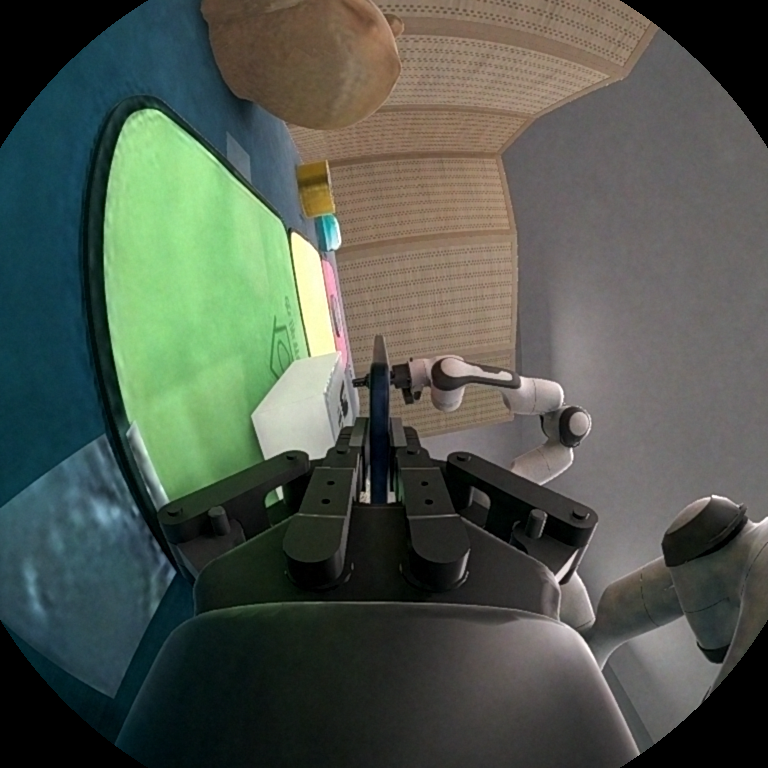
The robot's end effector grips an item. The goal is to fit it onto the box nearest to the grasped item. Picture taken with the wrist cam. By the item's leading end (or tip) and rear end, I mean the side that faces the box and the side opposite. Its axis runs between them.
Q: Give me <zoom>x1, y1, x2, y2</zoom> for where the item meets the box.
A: <zoom>260, 300, 560, 600</zoom>
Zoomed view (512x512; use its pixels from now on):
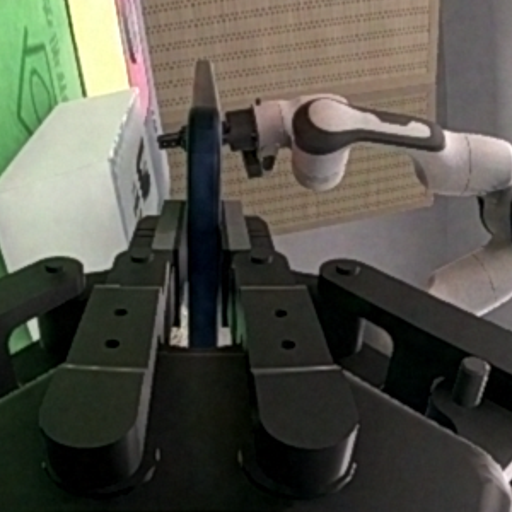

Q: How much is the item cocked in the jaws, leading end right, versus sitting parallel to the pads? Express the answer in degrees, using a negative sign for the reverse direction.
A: -90

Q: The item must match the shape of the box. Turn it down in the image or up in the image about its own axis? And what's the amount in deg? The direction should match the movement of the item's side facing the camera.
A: 2 deg down

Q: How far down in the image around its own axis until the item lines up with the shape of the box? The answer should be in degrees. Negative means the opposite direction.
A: +2

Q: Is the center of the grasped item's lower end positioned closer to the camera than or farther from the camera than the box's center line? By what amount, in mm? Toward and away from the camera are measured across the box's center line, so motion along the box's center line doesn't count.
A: Unclear from this view: probably between 14 mm closer and 12 mm farther. I'd look again from closer, or from another side.

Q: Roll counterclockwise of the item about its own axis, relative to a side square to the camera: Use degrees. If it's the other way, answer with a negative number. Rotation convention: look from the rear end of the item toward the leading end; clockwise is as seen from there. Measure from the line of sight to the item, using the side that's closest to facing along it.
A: +18

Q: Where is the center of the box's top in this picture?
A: (141, 182)

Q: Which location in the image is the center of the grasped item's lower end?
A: (192, 174)

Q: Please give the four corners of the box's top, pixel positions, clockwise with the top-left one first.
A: (137, 85), (158, 196), (150, 330), (110, 156)

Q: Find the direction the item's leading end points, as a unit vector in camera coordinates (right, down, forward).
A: [-1.00, -0.01, -0.02]

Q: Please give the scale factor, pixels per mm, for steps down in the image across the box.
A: 2.3

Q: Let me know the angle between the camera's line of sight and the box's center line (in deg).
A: 83

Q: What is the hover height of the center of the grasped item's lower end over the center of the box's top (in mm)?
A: 22

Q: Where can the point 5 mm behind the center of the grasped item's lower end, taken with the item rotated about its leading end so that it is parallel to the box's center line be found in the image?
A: (204, 172)

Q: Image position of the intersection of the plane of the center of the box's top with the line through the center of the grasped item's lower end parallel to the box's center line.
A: (140, 182)
